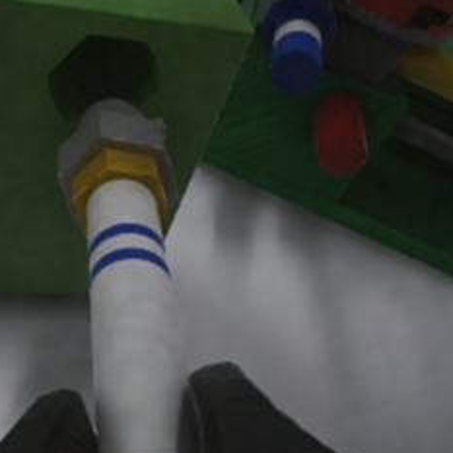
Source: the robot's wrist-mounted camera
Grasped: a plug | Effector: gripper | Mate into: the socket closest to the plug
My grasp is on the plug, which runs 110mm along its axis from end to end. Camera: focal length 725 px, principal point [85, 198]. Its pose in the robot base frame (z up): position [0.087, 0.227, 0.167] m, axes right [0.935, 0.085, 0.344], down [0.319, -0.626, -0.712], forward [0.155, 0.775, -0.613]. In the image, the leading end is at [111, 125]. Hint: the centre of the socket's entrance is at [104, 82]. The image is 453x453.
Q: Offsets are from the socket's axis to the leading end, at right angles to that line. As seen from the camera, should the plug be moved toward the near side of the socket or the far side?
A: near
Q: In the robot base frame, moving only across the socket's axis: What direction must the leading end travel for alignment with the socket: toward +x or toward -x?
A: -x
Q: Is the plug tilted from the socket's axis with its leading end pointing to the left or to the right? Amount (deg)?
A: Right, 3.8 deg
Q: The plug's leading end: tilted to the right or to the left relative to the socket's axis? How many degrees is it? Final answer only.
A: Right, 3.8 deg
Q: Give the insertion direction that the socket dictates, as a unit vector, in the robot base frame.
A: [-0.24, 0.97, 0.00]
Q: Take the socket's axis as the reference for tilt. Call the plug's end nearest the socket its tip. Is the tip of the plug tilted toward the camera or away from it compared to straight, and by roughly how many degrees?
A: Away from the camera, 12.5°
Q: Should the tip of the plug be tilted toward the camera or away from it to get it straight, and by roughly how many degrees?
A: Toward the camera, 12.5°
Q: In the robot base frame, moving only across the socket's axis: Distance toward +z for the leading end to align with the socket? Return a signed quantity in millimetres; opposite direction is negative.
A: 6
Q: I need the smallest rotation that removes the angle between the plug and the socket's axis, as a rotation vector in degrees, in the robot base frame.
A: [8, 2, 10]
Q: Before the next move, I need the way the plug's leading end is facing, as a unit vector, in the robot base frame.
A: [-0.06, 0.99, -0.14]
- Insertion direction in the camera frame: [-0.14, -0.68, 0.71]
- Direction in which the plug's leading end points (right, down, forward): [-0.02, -0.54, 0.84]
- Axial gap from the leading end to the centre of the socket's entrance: 8 mm
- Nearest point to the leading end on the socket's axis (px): [110, 103]
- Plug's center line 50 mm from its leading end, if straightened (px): [157, 291]
